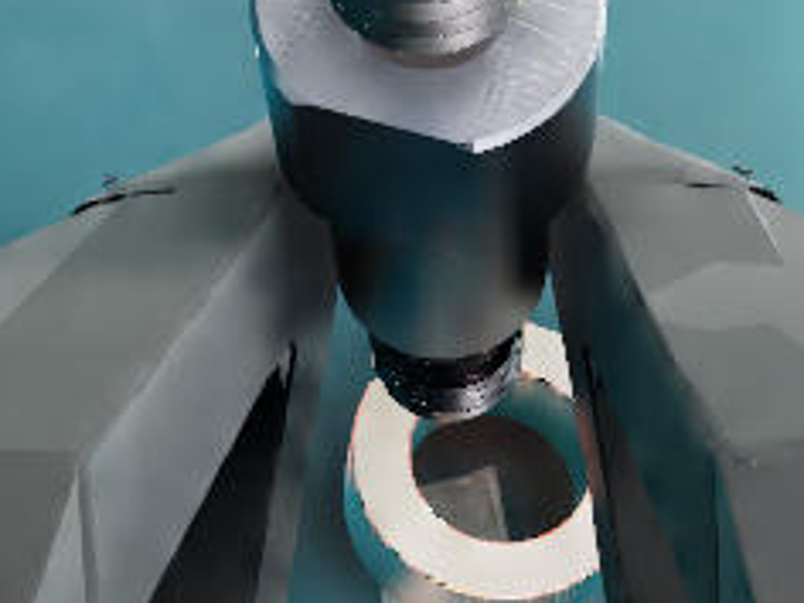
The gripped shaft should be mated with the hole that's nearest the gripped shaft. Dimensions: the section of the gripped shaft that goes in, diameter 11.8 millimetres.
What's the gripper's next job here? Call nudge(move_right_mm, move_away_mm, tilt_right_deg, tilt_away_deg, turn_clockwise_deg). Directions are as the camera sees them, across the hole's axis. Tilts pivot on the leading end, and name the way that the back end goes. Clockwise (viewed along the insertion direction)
nudge(6.2, -1.8, 6, 4, 0)
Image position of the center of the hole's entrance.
[502, 454]
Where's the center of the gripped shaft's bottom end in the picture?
[449, 360]
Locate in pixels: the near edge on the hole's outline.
[477, 538]
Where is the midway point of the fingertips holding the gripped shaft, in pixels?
[442, 166]
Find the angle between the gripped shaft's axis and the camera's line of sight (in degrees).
21.5
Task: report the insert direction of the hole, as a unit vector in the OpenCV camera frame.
[-0.16, 0.39, 0.91]
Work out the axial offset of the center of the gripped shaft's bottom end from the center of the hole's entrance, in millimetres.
11.1
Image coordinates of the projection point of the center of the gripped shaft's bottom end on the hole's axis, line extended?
[519, 403]
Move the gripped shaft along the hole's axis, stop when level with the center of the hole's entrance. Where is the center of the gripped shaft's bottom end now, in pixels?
[435, 413]
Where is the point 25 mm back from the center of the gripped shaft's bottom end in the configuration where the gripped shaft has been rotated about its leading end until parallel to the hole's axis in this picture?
[486, 213]
